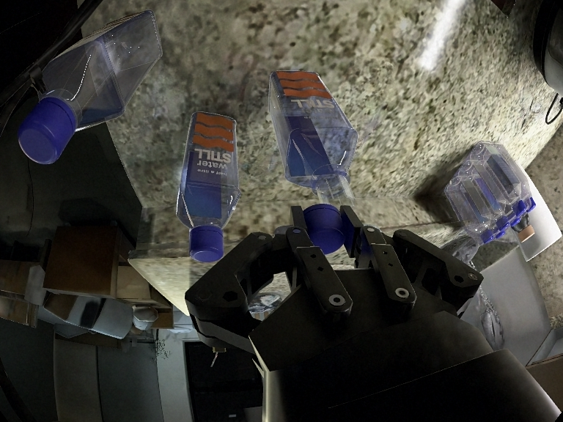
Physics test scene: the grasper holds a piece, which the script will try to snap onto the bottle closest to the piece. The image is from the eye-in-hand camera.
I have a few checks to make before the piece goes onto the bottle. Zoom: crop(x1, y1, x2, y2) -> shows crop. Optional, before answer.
crop(260, 160, 400, 300)
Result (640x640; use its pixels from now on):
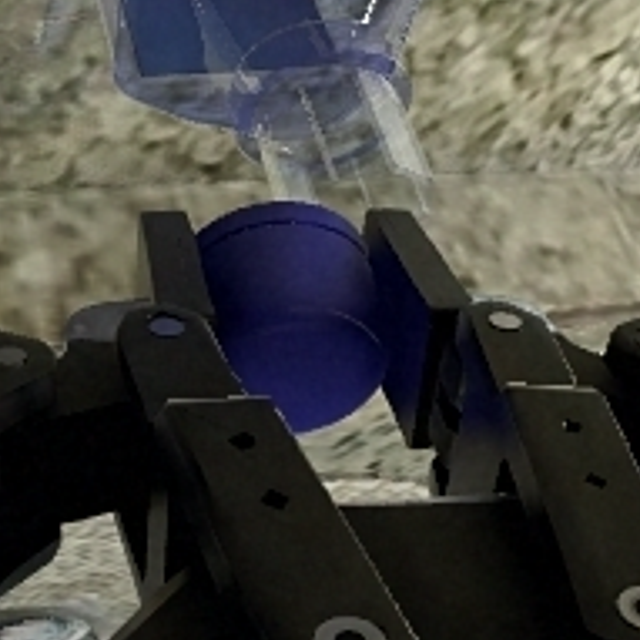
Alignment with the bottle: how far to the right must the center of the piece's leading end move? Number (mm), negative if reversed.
+16.8
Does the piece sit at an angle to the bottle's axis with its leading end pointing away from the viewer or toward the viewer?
away
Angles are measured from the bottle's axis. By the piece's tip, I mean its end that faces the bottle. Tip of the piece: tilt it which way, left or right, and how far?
4° to the left
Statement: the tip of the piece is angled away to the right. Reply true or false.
true
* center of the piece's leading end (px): [271, 273]
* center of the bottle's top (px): [362, 215]
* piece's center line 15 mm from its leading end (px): [284, 345]
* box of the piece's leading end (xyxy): [174, 201, 368, 337]
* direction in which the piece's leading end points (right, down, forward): [-0.02, -0.70, 0.72]
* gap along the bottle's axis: 4.8 mm
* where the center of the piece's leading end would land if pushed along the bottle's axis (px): [264, 248]
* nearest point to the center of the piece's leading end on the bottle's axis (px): [371, 239]
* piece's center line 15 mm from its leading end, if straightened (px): [295, 355]
